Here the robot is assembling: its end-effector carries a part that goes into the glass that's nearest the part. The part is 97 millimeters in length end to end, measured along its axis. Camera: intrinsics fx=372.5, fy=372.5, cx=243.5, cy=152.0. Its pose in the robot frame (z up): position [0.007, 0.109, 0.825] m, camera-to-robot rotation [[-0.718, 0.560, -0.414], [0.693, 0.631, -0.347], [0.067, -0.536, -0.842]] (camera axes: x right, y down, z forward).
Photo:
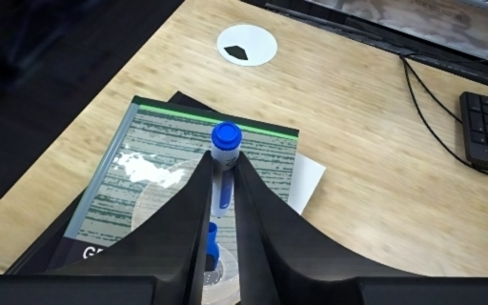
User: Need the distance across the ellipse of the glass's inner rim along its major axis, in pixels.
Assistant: 133 px

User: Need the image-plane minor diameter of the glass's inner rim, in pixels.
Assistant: 123 px

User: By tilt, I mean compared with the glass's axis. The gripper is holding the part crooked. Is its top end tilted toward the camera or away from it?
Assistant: toward

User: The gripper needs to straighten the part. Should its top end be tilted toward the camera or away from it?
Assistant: away

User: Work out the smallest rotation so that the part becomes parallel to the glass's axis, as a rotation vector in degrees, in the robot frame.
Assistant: [5, -3, 0]

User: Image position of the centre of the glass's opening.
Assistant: [202, 217]

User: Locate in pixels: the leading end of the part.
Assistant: [218, 216]

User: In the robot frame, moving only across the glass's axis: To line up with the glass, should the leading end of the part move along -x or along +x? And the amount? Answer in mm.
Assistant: +x, 5.8 mm

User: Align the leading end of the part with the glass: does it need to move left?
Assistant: Yes

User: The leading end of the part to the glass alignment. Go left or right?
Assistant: Left

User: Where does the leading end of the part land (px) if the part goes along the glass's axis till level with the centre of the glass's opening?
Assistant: [218, 219]

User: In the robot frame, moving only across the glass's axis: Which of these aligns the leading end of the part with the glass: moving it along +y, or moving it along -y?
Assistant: -y

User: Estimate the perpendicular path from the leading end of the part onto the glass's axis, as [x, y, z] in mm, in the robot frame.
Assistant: [5.8, -7.1, 0.0]

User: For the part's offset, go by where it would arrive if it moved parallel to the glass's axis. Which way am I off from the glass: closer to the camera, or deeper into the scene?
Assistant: Closer to the camera.

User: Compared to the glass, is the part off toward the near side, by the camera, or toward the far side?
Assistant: Toward the near side, 1.6 mm.

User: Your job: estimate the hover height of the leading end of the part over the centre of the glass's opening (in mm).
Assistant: 4.6 mm

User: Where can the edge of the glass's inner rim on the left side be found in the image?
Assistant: [135, 220]

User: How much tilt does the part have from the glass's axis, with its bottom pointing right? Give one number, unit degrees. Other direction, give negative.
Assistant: -0.8

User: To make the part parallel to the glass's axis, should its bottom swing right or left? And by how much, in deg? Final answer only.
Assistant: Right, 0.8°

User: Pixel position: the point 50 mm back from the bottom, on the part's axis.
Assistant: [222, 183]

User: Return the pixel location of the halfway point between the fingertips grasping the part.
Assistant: [222, 157]
